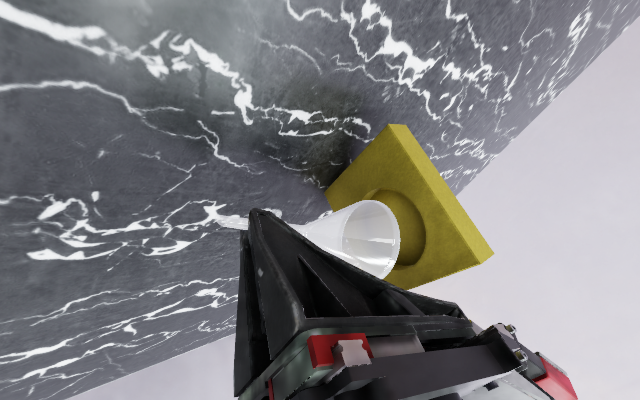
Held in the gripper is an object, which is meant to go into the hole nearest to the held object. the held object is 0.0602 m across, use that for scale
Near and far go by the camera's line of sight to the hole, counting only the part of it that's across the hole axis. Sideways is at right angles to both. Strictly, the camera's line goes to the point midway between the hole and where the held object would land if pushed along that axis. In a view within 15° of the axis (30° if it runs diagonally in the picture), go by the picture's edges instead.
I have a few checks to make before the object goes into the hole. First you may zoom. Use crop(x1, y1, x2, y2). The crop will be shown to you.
crop(150, 20, 530, 400)
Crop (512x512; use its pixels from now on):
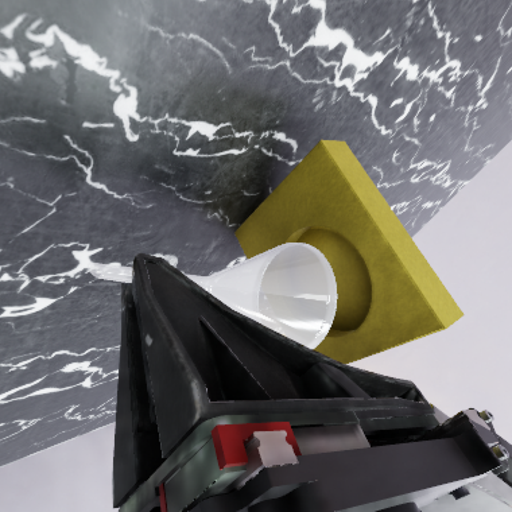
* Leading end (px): (292, 297)
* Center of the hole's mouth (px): (318, 281)
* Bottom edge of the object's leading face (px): (300, 354)
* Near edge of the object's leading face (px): (336, 282)
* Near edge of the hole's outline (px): (366, 264)
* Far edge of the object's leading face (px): (257, 308)
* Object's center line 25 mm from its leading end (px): (257, 292)
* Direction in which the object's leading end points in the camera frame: [0.82, 0.18, 0.54]
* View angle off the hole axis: 39.6 degrees
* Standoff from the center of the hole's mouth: 11.4 mm
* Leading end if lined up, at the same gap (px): (305, 286)
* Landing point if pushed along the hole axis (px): (305, 292)
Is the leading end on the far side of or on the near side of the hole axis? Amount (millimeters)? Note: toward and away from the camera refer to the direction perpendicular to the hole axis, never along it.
11.5 mm to the far side
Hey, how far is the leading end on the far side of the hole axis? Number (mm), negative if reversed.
11.5
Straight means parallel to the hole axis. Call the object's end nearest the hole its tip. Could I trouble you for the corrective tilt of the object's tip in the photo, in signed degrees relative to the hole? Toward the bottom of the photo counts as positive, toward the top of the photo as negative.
-19.4°
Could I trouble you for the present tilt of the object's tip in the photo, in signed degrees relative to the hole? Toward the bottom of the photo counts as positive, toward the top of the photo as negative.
+19.4°
